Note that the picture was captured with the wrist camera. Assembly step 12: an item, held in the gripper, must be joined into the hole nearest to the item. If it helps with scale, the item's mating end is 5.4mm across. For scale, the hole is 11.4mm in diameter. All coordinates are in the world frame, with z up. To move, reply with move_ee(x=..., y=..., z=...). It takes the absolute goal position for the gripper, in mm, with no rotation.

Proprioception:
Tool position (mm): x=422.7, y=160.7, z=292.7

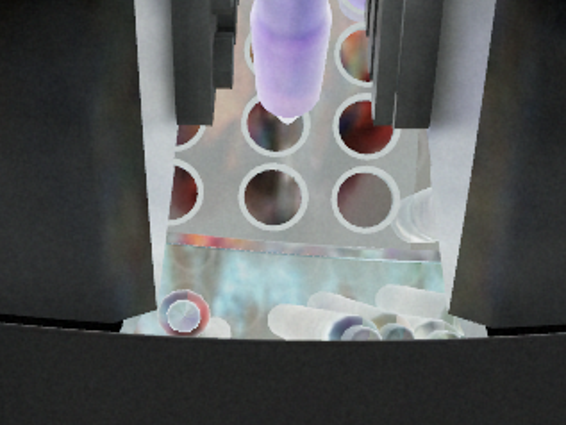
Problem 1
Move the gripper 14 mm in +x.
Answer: move_ee(x=436.7, y=160.7, z=292.7)
